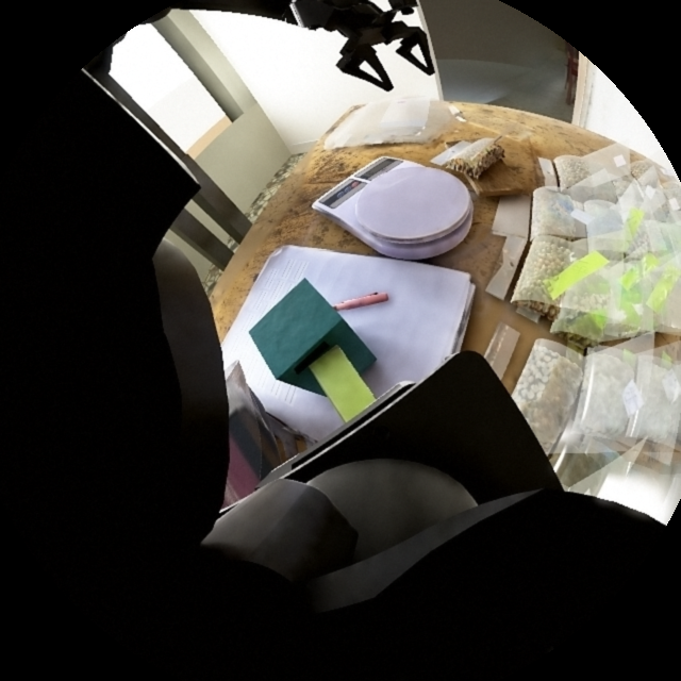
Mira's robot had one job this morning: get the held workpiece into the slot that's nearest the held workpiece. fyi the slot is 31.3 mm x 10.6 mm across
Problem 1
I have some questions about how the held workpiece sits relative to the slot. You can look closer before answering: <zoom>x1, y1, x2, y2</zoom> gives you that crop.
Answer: <zoom>260, 300, 390, 430</zoom>
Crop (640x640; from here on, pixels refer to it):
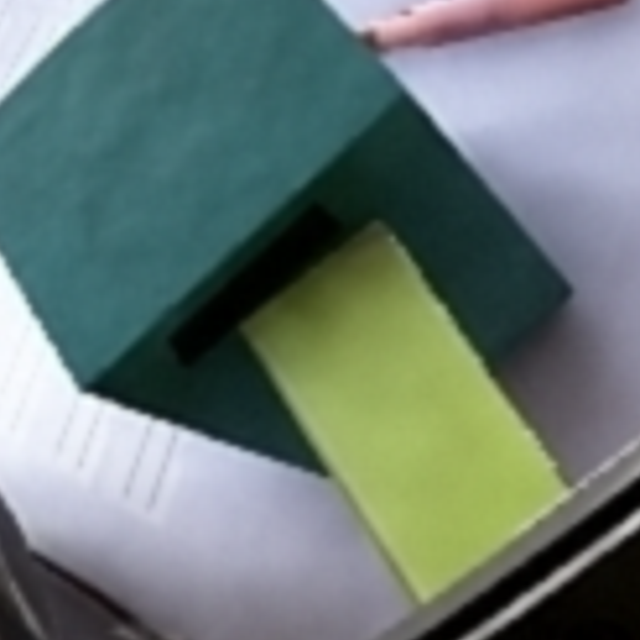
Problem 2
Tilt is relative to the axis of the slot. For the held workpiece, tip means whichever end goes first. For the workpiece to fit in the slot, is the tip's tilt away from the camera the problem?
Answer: No
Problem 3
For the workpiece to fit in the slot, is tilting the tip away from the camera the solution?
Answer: Yes
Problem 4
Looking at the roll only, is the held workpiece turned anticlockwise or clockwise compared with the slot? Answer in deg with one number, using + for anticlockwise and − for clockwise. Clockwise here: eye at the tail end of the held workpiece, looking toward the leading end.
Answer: -1.1
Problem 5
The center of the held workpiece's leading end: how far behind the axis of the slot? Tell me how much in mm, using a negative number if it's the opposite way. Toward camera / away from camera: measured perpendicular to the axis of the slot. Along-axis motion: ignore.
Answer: 4.7
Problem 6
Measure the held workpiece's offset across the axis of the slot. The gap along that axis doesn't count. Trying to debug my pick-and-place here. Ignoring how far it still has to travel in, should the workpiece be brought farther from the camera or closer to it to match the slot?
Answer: Closer
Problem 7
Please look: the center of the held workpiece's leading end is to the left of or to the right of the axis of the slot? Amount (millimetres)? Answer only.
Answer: 8.3 mm right
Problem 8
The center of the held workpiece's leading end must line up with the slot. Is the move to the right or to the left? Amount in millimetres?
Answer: 8.3 mm left
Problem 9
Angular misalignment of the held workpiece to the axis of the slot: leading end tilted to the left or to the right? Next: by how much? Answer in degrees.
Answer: 4.1° right
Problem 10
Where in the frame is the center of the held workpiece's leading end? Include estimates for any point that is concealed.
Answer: [313, 277]
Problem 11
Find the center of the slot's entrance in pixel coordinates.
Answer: [249, 288]
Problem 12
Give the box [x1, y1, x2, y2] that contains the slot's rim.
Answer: [152, 201, 345, 368]
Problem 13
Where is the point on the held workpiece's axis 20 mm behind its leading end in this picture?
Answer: [386, 387]
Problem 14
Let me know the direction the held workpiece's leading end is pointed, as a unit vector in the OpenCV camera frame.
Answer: [-0.53, -0.74, 0.43]
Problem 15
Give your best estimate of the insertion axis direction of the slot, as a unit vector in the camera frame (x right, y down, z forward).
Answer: [-0.57, -0.67, 0.48]
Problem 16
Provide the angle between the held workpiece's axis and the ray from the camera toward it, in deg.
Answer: 65.6
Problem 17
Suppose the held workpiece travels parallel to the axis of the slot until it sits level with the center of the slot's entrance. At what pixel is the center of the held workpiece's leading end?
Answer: [305, 266]
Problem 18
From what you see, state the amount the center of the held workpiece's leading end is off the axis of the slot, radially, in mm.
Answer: 9.5
